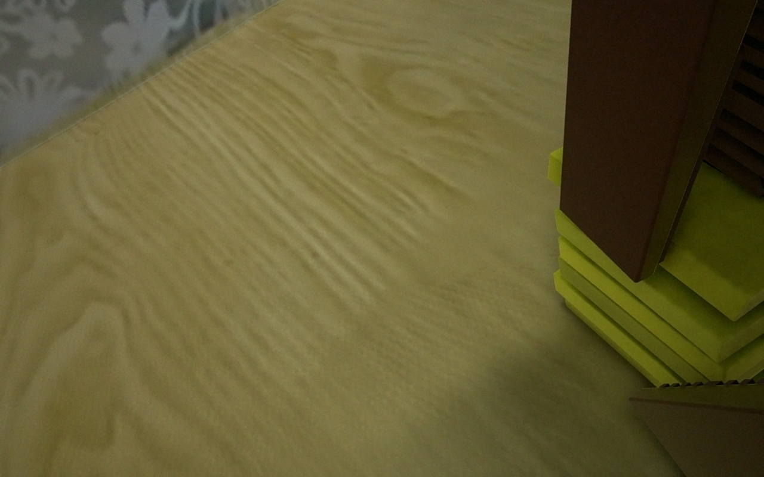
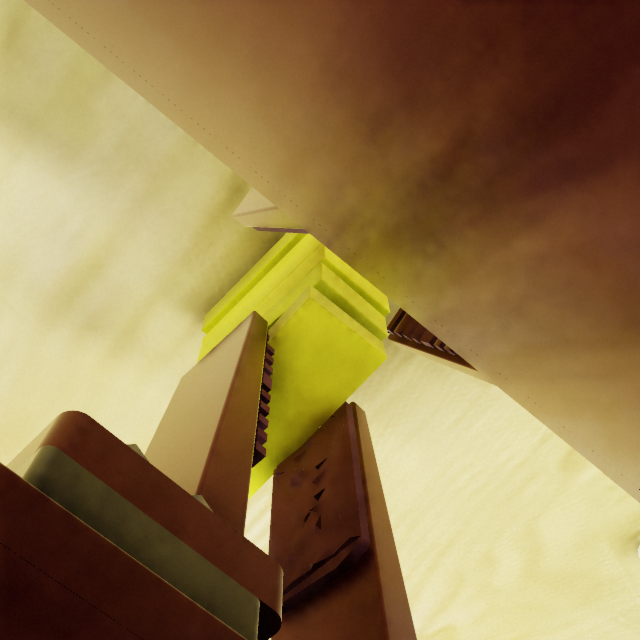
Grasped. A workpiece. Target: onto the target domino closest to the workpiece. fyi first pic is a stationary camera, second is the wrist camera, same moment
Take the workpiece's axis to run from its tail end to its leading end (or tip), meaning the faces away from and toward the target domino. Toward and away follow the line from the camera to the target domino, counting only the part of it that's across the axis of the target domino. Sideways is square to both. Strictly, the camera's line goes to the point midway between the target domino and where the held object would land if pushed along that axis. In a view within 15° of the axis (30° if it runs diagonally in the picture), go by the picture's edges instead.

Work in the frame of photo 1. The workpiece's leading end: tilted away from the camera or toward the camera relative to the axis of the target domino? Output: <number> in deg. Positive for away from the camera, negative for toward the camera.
0.7
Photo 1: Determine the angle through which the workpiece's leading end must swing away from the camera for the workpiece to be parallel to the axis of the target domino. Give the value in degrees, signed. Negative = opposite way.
-0.7
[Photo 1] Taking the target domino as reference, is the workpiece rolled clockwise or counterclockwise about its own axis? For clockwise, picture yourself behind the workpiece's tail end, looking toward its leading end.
counterclockwise
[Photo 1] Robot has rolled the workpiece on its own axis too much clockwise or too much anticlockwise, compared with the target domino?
anticlockwise
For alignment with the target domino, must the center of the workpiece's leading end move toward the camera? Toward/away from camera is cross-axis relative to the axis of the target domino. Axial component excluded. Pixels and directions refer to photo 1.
yes
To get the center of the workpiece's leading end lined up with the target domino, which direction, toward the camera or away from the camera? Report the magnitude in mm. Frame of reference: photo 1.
toward, 1 mm
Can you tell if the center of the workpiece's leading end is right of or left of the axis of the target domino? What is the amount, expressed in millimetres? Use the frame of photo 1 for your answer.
0 mm
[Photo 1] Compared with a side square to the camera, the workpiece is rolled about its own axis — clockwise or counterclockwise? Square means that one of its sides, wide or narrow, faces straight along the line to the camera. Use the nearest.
clockwise
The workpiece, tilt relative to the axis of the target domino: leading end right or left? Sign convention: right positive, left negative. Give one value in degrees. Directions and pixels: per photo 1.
-10.3
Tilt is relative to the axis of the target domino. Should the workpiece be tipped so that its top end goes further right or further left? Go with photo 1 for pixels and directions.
left
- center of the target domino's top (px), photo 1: (664, 241)
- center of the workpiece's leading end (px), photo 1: (665, 216)
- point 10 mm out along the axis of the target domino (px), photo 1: (666, 206)
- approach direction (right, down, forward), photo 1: [0.32, 0.67, 0.67]
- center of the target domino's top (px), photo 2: (281, 370)
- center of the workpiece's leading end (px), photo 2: (276, 389)
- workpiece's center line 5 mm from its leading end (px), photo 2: (276, 401)
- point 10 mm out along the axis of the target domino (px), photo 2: (279, 400)
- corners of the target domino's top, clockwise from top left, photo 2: (180, 402), (321, 277), (390, 336), (248, 449)
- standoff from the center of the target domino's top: 6 mm
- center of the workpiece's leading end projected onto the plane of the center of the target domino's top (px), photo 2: (278, 371)
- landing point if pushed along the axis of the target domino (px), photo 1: (664, 238)
